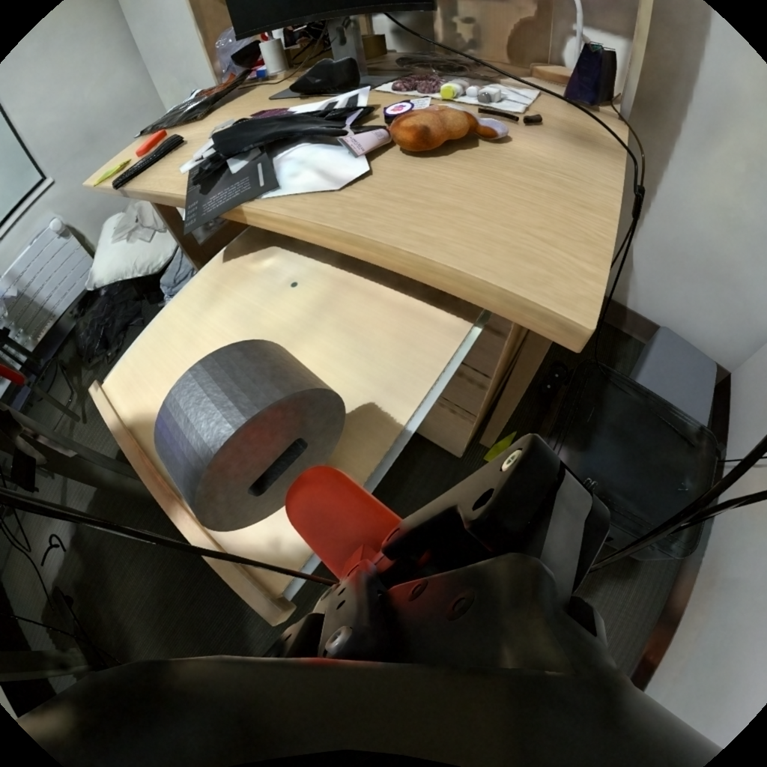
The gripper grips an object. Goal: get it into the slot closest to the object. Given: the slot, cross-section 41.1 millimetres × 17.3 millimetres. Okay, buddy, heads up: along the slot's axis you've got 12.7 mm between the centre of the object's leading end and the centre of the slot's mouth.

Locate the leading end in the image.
(300, 480)
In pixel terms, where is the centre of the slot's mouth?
(278, 468)
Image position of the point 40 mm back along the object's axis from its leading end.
(354, 534)
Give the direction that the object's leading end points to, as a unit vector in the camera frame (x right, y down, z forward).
[-0.73, -0.56, 0.40]
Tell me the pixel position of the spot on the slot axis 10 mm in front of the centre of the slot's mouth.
(290, 481)
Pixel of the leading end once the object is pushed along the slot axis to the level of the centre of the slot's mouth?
(284, 464)
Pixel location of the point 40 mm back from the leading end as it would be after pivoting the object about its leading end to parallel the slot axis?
(355, 534)
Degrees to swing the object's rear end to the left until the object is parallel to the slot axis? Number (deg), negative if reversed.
0
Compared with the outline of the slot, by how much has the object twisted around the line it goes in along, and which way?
Anticlockwise, 8°.
